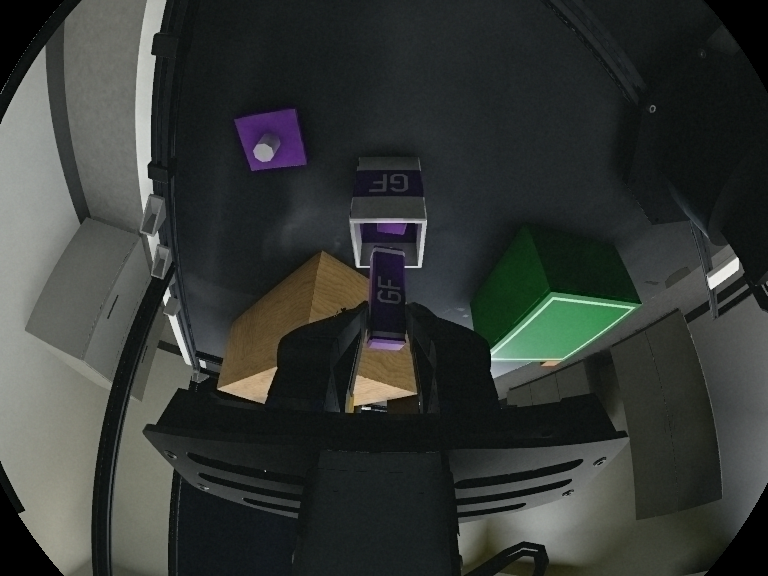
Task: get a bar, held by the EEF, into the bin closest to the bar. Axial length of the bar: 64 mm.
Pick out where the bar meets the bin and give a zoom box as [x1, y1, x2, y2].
[310, 180, 510, 380]
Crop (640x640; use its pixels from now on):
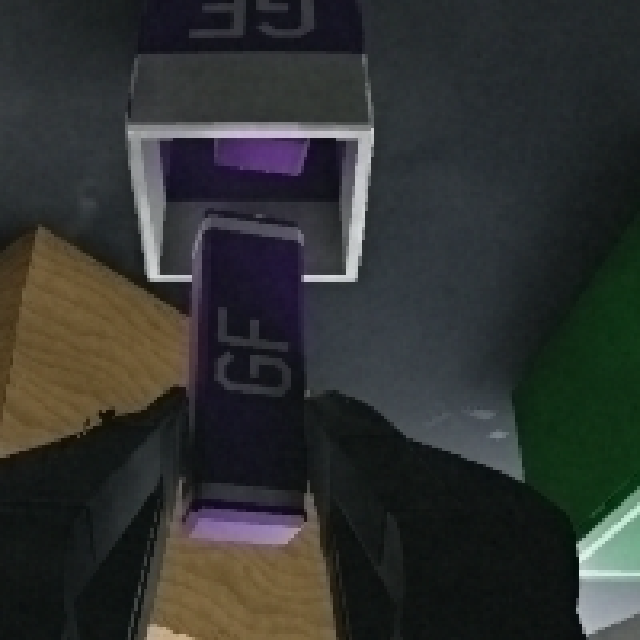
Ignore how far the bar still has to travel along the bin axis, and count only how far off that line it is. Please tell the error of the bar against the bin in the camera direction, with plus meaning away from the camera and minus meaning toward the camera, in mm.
-8 mm
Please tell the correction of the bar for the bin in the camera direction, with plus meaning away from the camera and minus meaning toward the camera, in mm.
+8 mm
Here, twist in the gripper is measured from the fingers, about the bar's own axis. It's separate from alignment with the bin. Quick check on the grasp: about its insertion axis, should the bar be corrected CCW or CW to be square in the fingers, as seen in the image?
CCW
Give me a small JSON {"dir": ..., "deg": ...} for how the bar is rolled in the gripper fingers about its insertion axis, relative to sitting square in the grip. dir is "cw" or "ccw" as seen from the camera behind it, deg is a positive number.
{"dir": "cw", "deg": 14}
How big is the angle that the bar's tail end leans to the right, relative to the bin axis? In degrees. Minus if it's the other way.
0
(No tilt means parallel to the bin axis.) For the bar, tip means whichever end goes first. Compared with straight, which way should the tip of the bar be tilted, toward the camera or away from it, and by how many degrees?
Away from the camera, 5°
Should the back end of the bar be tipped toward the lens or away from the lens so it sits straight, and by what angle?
Toward the lens, 5°
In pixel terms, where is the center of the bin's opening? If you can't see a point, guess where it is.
(250, 211)
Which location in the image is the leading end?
(247, 228)
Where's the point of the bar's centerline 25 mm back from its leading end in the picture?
(246, 335)
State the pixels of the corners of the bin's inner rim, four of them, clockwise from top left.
(139, 138), (359, 137), (345, 275), (158, 275)
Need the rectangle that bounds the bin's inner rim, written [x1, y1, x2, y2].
[139, 137, 359, 275]
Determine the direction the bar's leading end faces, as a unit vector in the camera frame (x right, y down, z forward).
[0.02, -0.87, 0.50]
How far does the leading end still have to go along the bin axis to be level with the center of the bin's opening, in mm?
12 mm
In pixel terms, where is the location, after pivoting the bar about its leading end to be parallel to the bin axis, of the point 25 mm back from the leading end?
(245, 329)
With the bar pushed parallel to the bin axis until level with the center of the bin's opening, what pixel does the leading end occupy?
(248, 187)
